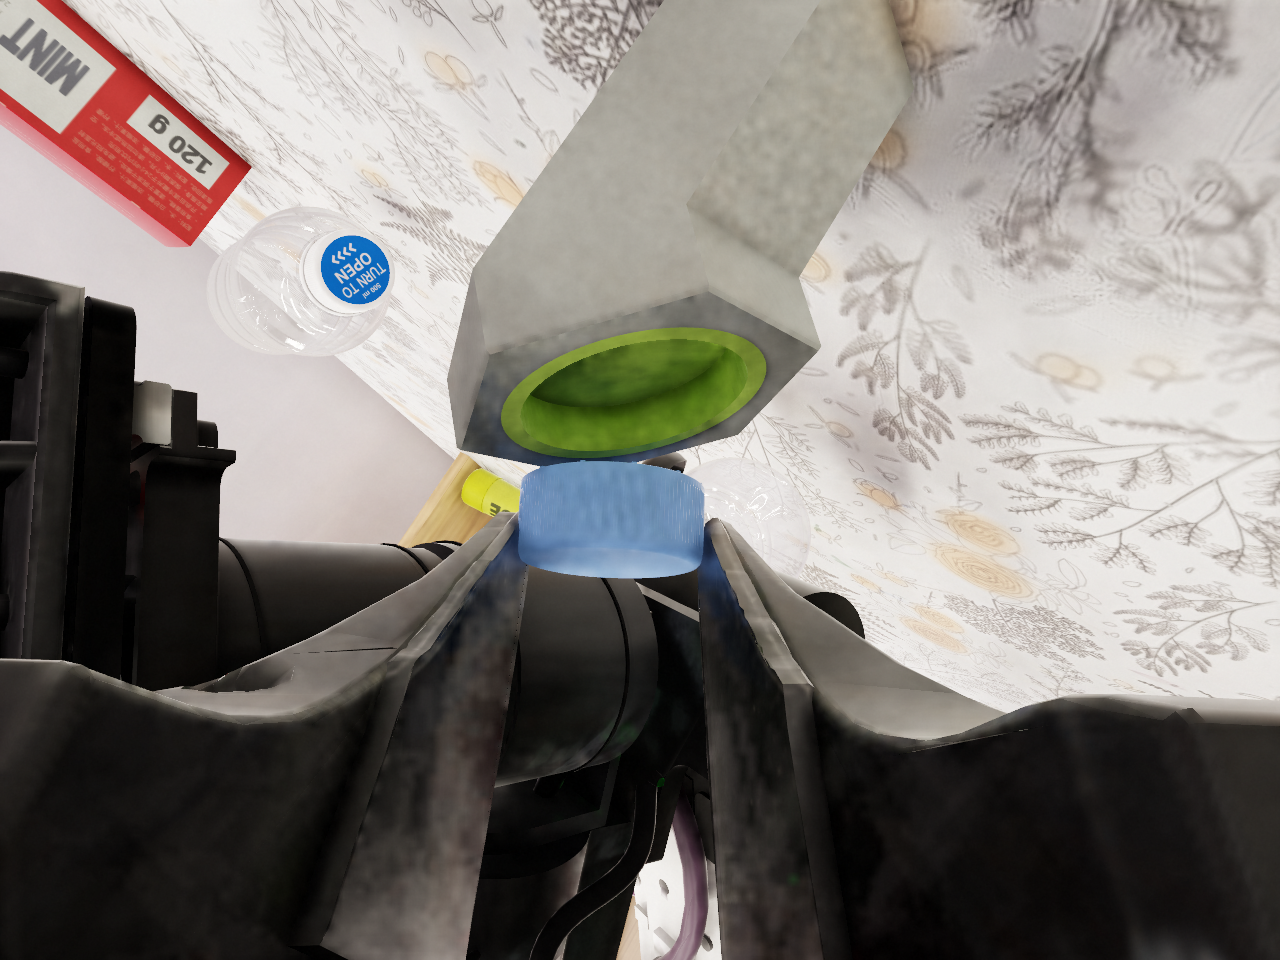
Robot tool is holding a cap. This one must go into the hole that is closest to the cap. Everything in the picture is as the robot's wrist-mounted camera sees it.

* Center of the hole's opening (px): (635, 401)
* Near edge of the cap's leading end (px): (603, 459)
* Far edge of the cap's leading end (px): (621, 509)
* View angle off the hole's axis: 65°
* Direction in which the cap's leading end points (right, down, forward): [0.04, -0.96, 0.28]
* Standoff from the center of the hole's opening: 4 mm
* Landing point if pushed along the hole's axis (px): (608, 465)
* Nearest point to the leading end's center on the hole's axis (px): (641, 426)
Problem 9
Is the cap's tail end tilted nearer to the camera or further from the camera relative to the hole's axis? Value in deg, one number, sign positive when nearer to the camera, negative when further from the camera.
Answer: -4
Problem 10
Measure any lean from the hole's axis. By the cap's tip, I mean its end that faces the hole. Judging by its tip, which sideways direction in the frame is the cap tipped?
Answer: Right
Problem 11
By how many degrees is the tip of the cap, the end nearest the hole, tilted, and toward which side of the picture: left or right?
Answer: 14° to the right
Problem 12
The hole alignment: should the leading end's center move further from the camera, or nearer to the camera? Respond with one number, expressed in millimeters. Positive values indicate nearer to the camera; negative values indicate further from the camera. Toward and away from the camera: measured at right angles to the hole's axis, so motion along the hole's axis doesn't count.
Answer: +24
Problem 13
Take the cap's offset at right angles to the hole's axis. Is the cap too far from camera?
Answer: Yes
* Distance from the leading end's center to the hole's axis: 24 mm
